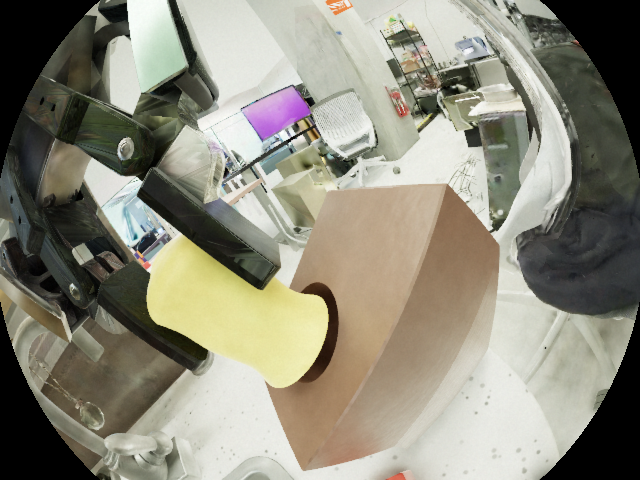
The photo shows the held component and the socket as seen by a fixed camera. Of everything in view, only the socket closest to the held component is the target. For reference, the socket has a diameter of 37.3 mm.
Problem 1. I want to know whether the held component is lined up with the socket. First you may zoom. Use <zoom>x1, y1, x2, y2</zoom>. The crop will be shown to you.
<zoom>60, 140, 400, 480</zoom>
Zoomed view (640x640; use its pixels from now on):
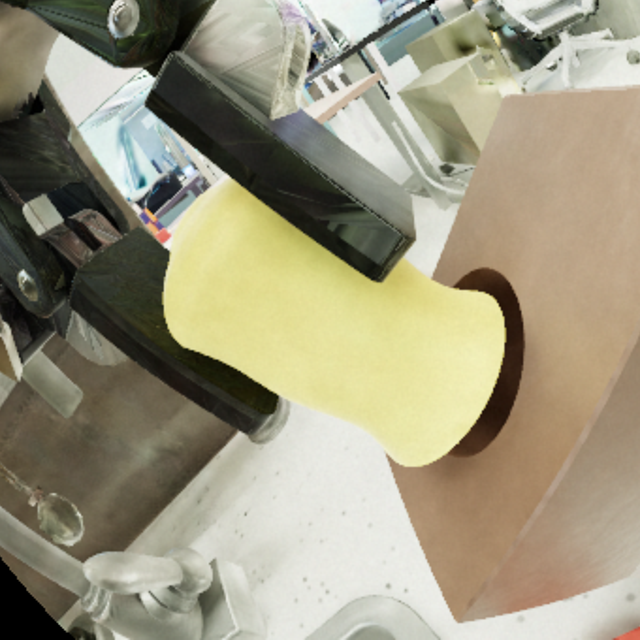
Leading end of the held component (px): (438, 376)
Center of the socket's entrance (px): (463, 361)
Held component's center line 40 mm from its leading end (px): (233, 251)
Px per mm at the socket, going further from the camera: 2.6
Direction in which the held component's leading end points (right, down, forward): [0.73, 0.59, 0.35]
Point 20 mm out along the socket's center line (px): (363, 340)
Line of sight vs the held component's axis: 61°
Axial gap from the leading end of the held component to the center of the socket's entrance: 6.3 mm
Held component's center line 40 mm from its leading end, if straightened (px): (206, 318)
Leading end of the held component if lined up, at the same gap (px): (434, 355)
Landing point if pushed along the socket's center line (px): (468, 381)
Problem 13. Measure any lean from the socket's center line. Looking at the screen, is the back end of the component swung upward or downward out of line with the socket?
upward
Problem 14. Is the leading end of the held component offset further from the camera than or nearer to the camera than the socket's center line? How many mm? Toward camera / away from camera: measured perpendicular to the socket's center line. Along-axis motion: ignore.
Nearer, 3.1 mm
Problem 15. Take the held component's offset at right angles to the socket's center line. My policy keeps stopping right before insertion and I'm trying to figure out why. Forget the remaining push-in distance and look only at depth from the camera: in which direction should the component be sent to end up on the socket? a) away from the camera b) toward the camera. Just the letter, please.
a
